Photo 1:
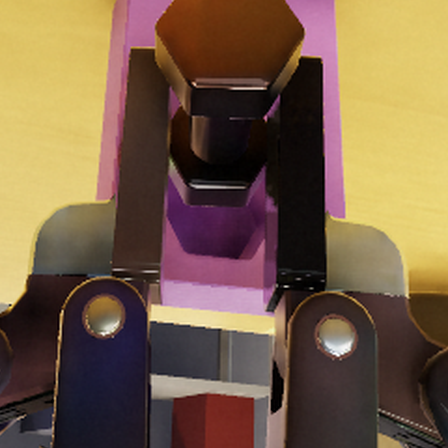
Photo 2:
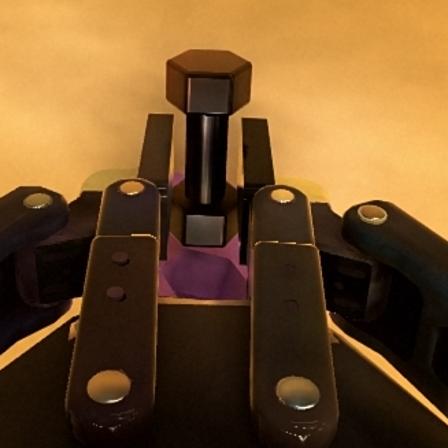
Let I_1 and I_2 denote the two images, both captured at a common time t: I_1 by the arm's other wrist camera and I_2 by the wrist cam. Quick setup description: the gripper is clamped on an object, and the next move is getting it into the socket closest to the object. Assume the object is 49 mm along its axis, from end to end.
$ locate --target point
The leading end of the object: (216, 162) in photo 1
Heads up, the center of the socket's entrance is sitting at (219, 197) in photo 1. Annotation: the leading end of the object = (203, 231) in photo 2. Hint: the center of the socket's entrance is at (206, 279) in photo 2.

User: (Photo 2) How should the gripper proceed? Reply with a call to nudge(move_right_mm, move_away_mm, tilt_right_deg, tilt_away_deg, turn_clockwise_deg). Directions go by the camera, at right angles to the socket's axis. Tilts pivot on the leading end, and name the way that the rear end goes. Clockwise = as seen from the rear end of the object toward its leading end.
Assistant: nudge(5.3, -1.1, 15, 1, 0)

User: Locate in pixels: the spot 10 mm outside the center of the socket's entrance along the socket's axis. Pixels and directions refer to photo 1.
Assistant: (234, 182)

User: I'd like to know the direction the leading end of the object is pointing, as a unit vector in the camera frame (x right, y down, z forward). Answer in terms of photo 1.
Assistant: [0.00, 0.49, 0.87]

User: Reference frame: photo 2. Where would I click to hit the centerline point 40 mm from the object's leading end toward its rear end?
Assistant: (208, 95)

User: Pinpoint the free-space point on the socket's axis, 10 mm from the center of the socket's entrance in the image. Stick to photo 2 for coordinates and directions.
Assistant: (217, 251)

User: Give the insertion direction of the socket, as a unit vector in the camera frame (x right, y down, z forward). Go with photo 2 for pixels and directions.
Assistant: [-0.28, 0.87, 0.41]

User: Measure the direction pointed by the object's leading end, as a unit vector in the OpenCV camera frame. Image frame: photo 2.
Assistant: [-0.03, 0.92, 0.40]

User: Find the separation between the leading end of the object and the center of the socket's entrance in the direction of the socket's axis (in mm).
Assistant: 13.8 mm

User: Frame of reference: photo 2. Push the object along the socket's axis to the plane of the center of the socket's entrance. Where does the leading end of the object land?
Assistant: (189, 270)

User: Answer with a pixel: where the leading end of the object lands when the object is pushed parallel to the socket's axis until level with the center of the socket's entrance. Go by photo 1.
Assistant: (196, 184)

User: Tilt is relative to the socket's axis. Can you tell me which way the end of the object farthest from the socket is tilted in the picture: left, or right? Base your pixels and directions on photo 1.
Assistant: Left

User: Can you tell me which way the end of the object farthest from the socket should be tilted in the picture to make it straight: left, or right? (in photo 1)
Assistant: Right
